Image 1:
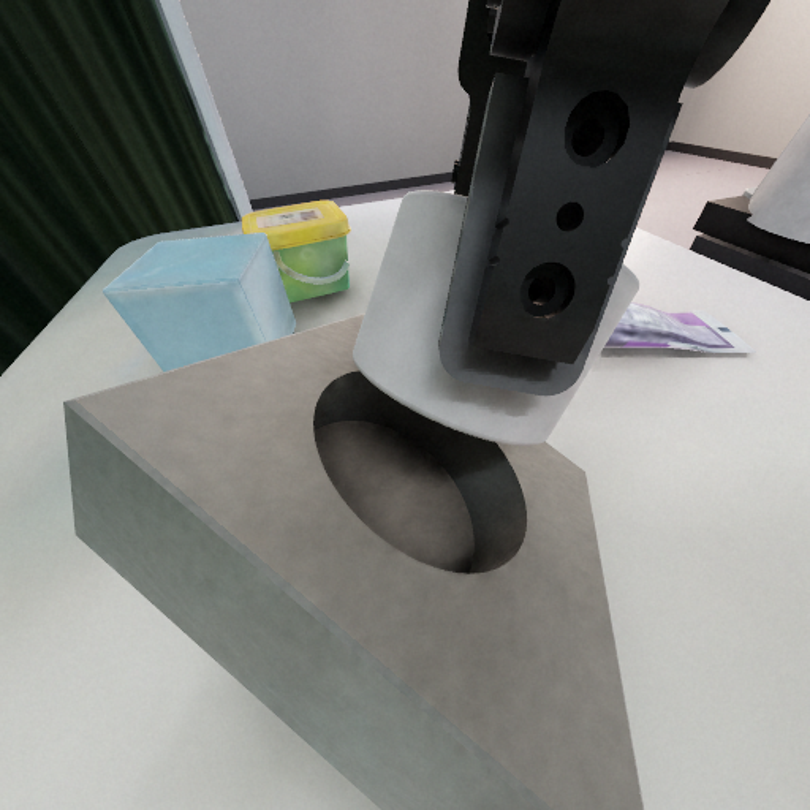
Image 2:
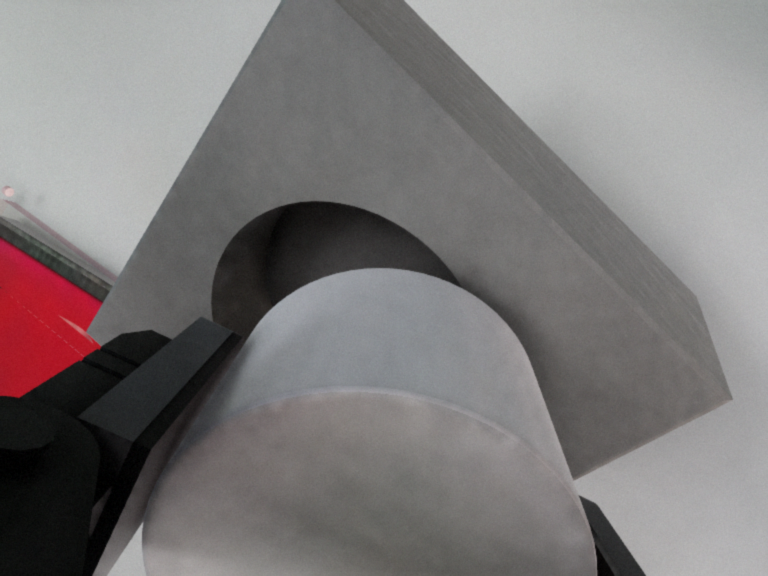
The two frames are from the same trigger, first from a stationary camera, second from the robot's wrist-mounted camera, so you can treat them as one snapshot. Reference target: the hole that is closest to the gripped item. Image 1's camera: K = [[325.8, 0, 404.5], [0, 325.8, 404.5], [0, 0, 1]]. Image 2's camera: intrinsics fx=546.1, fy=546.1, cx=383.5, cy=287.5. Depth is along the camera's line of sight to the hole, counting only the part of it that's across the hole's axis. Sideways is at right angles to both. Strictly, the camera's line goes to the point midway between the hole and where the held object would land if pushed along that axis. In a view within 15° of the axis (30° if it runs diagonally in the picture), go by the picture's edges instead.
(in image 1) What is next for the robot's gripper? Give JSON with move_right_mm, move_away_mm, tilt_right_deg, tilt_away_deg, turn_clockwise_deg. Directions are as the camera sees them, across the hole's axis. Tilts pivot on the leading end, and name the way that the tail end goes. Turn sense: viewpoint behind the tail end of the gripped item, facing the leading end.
{"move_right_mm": 5.9, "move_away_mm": -12.9, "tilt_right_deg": 13, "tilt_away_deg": -9, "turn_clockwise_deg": 0}
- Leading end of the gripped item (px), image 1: (448, 389)
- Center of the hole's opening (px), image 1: (429, 449)
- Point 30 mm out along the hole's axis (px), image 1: (510, 355)
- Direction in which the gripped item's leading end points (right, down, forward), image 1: [-0.36, 0.87, 0.35]
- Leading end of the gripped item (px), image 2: (384, 406)
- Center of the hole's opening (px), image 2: (337, 344)
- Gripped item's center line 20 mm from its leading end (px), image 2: (375, 484)
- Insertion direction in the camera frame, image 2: [0.34, -0.41, 0.85]
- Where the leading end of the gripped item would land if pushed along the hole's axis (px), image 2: (401, 376)
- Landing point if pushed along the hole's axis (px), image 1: (429, 414)
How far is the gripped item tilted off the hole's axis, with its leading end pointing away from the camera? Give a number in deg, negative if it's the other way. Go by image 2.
+11
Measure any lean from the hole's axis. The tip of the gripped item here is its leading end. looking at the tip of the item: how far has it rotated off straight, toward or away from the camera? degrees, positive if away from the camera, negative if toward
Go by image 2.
+11°
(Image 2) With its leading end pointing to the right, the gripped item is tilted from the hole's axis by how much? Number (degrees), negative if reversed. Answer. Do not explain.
-12
